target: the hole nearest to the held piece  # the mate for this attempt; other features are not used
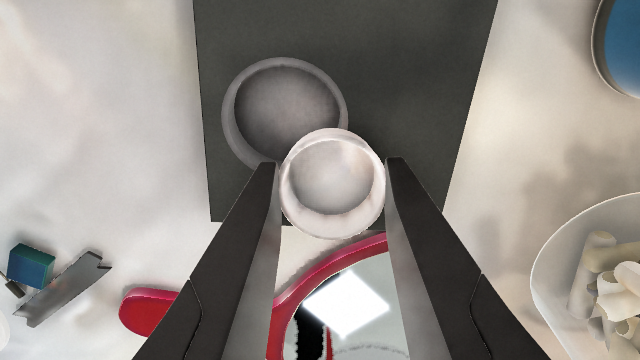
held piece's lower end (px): (331, 174)
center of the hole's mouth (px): (285, 123)
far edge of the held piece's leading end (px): (327, 217)
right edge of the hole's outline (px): (341, 126)
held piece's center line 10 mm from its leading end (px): (331, 184)
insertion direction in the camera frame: [-0.01, -0.46, 0.89]
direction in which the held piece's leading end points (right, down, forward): [0.01, -0.30, 0.95]
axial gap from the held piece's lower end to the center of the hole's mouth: 6.9 mm
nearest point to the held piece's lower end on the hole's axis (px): (283, 131)
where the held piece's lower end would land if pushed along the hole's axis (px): (330, 164)
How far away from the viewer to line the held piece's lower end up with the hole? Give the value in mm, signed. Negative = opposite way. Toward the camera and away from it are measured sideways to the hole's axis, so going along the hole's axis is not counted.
-12.3
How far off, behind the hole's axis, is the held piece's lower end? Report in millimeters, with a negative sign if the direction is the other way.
12.3
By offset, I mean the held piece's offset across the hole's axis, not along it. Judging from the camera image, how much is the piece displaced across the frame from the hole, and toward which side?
14.2 mm toward the right
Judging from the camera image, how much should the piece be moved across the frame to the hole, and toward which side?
14.2 mm toward the left
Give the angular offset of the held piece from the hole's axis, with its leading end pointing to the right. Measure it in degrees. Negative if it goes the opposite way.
2
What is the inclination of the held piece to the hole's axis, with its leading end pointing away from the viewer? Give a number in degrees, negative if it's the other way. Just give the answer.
10
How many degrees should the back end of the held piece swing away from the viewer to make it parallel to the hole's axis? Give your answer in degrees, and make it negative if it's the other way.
10
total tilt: 10°
